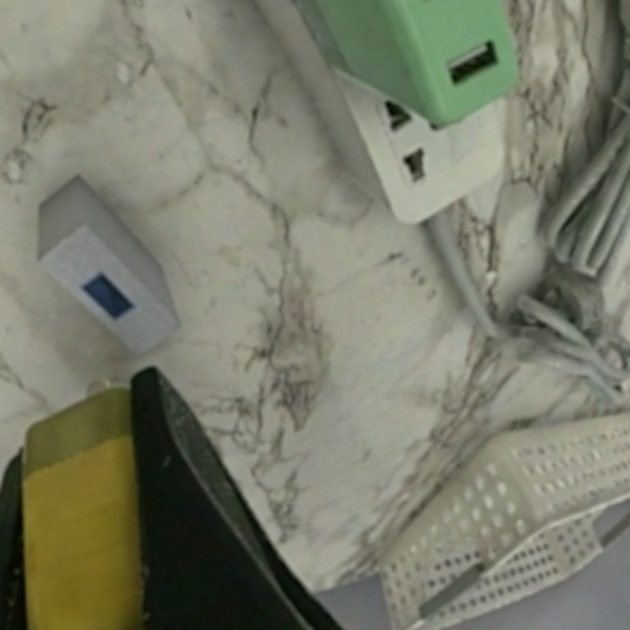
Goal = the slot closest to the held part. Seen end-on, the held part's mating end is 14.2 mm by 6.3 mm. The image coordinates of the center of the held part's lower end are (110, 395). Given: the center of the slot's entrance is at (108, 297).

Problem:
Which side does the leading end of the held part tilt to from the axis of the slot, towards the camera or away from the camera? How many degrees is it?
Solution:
towards, 1°
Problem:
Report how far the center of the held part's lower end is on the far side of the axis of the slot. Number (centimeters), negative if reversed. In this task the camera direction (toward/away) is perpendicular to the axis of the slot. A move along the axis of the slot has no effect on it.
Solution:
0.32
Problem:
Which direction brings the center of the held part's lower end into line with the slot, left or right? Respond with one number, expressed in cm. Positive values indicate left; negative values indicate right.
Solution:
-0.34
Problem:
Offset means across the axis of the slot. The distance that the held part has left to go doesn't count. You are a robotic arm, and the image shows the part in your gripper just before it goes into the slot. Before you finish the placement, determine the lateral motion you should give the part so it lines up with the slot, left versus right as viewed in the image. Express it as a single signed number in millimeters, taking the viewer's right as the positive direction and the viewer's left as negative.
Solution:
+3.4 mm
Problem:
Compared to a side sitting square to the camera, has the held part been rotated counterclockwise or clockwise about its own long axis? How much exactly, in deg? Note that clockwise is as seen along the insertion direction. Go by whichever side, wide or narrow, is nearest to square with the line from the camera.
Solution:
counterclockwise, 25°
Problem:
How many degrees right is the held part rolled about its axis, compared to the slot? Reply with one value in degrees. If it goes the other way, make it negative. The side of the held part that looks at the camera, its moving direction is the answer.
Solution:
8
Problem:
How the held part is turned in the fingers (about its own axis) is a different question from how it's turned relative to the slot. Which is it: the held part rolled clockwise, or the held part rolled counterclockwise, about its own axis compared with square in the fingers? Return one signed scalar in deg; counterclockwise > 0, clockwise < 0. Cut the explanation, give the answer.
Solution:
-9
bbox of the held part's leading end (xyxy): [85, 374, 134, 415]
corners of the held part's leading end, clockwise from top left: (85, 384), (105, 374), (134, 406), (115, 415)
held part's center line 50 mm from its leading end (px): (140, 593)
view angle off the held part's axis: 48°
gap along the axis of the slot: 3.56 cm
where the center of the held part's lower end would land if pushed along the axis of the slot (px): (98, 307)
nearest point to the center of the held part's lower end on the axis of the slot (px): (123, 384)
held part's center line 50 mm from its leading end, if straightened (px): (139, 591)
